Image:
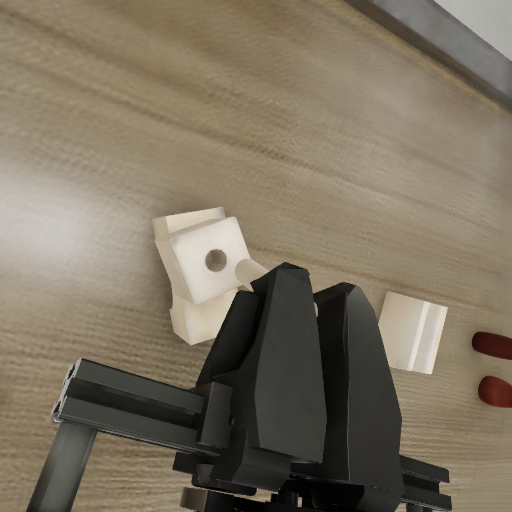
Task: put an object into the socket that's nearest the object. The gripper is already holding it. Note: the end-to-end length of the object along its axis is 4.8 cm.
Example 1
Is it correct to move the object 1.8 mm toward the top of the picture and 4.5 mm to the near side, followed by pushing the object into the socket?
Not yet. Tilt the object's tail end 11° toward the top of the picture and 4° to the far side, pivoting on its leading end. Then make that move, and guide it straight in.
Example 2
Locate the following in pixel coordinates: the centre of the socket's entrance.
(216, 260)
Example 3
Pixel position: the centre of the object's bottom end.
(246, 270)
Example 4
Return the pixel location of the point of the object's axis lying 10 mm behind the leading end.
(255, 277)
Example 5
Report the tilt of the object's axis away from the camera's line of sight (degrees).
24
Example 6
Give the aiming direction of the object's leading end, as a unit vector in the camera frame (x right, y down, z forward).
[-0.34, -0.22, 0.91]
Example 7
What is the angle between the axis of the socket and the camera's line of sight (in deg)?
21
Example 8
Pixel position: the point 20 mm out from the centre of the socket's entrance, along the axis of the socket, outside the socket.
(236, 263)
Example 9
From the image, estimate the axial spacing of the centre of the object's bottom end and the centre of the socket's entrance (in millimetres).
19.8
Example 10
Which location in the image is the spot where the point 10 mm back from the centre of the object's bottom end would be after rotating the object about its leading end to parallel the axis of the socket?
(258, 272)
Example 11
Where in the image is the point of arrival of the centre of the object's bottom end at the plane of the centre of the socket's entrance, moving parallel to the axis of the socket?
(225, 266)
